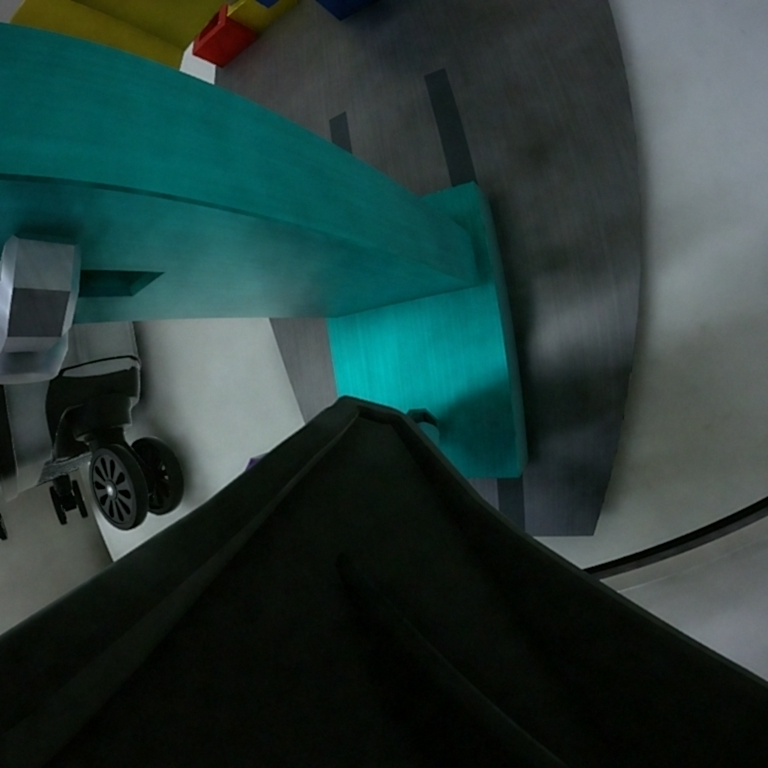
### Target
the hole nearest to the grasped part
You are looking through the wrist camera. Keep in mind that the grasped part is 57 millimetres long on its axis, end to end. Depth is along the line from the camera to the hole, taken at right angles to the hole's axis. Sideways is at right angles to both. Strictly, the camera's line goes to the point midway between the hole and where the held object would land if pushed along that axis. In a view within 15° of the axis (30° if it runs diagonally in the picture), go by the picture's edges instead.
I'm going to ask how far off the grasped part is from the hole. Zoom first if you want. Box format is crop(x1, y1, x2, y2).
crop(380, 350, 500, 470)
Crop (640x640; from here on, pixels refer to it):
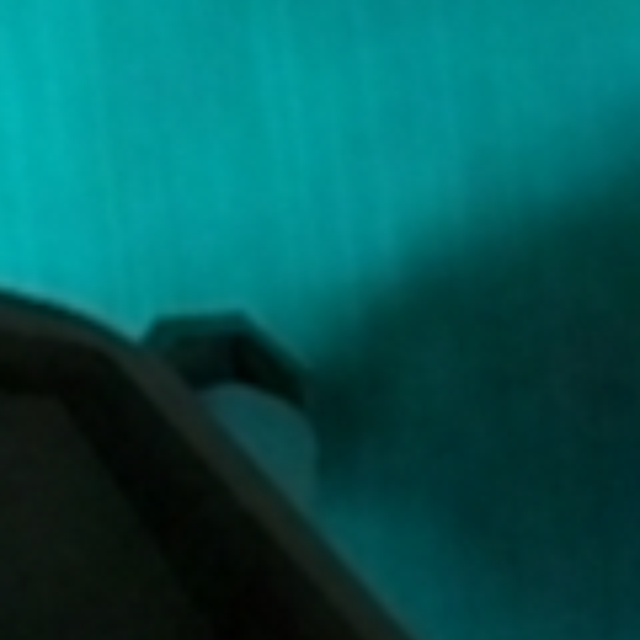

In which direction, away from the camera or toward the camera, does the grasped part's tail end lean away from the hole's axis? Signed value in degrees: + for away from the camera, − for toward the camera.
-1

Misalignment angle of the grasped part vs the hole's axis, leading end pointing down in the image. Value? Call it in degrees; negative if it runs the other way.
+1

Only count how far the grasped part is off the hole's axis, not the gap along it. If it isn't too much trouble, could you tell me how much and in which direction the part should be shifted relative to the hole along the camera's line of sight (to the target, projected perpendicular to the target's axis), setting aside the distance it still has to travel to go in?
2.5 mm away from the camera

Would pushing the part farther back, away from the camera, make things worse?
No
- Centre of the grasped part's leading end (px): [270, 447]
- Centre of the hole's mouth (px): [213, 425]

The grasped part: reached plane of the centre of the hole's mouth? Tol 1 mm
Yes
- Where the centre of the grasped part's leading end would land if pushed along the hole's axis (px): [275, 444]
